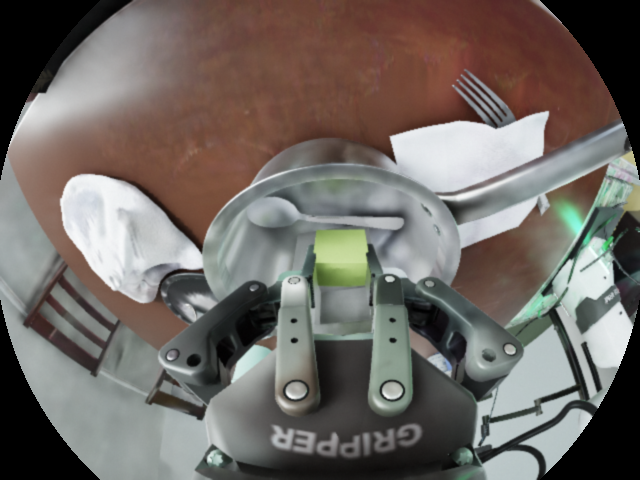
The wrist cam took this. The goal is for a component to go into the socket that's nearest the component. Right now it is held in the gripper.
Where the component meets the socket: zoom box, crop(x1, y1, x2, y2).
crop(260, 200, 430, 370)
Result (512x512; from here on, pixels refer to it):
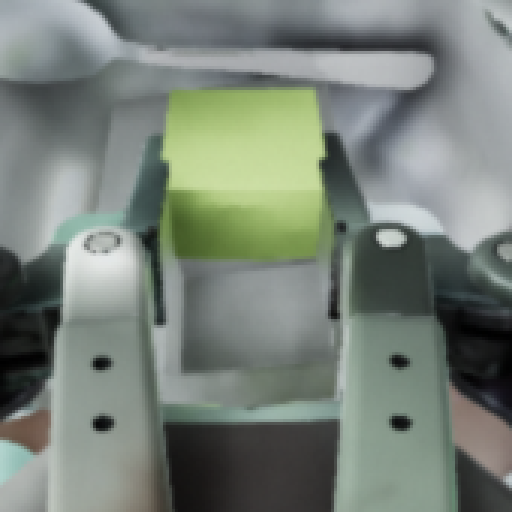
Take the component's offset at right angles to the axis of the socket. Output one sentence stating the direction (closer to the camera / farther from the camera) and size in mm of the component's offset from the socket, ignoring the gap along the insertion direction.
The component is 18.1 mm farther from the camera.
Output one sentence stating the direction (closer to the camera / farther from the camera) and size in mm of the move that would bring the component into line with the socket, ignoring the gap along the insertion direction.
Move it 18.1 mm closer to the camera.
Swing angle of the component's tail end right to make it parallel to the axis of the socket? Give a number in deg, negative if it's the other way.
-9.7
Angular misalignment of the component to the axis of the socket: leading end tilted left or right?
Left
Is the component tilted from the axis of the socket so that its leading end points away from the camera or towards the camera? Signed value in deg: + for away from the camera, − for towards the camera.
-2.7
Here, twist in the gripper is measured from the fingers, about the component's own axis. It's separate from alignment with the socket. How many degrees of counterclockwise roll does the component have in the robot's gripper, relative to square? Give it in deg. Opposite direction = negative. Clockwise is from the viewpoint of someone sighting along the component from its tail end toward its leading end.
-0.3
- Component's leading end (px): (243, 217)
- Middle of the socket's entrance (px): (246, 297)
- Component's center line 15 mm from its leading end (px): (243, 167)
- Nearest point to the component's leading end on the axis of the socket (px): (243, 285)
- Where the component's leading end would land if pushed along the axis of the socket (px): (246, 230)
